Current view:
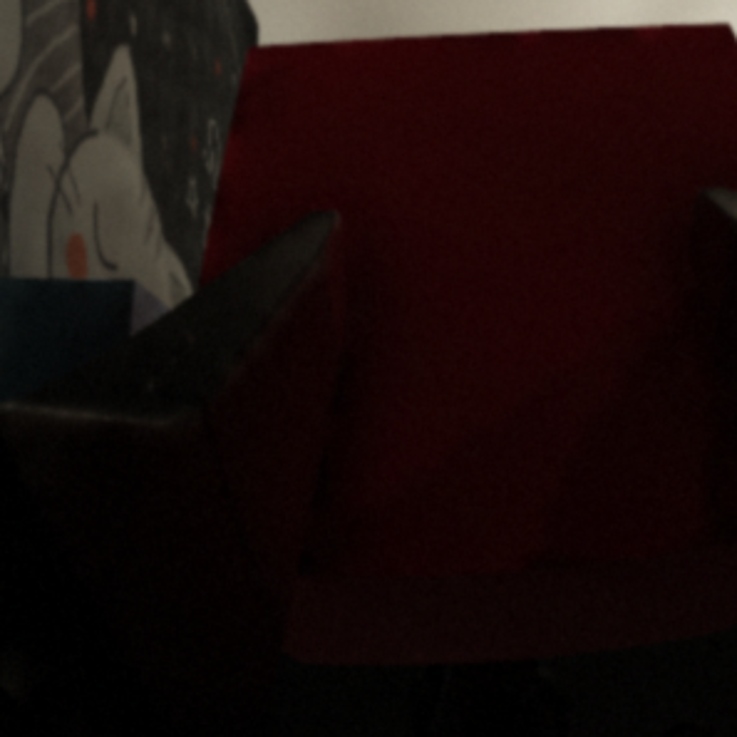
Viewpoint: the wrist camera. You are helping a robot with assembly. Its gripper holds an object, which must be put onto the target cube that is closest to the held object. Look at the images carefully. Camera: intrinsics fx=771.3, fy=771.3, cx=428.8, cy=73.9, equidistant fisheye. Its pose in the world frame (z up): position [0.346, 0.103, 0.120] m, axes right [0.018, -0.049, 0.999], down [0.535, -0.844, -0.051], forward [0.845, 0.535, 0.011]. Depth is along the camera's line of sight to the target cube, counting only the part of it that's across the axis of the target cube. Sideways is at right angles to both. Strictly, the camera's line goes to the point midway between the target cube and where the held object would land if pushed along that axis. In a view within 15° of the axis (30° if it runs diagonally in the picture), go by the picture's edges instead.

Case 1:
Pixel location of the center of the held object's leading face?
(267, 391)

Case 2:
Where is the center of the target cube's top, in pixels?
(174, 439)

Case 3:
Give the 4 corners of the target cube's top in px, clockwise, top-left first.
(135, 276), (214, 342), (210, 562), (120, 575)

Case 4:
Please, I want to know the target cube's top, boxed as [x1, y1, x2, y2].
[120, 276, 214, 575]

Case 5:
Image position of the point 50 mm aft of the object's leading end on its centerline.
(513, 384)

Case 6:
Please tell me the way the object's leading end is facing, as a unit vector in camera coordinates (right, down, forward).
[-1.00, 0.05, 0.00]

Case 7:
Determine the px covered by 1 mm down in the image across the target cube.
4.3

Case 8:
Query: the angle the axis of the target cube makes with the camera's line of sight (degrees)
71.0°

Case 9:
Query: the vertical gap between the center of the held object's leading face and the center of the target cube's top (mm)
25 mm

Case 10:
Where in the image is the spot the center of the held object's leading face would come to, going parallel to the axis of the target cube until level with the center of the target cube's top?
(153, 389)

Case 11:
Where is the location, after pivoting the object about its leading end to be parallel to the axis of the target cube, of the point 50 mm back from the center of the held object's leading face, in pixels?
(513, 383)

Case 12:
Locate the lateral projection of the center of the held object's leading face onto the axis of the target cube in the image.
(281, 443)

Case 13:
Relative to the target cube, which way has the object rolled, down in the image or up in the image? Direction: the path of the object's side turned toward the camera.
up

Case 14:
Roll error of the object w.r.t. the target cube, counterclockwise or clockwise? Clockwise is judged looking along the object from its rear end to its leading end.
clockwise

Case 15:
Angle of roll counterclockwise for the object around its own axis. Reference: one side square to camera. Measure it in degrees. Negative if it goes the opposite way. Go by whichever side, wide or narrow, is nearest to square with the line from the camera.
-26.5

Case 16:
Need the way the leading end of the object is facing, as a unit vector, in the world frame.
[0.01, 0.01, -1.00]

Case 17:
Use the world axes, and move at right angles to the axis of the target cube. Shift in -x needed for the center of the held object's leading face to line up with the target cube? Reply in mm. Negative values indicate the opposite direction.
-15

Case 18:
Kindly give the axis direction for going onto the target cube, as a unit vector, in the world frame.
[0.00, 0.00, -1.00]

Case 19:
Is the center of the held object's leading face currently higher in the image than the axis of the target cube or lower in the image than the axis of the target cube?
higher

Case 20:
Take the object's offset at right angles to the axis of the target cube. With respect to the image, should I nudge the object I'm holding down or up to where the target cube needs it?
down

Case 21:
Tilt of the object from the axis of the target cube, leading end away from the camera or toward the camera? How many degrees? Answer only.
away, 0.6°

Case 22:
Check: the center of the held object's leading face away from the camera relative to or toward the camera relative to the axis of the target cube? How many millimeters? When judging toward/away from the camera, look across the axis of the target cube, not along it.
toward, 13 mm
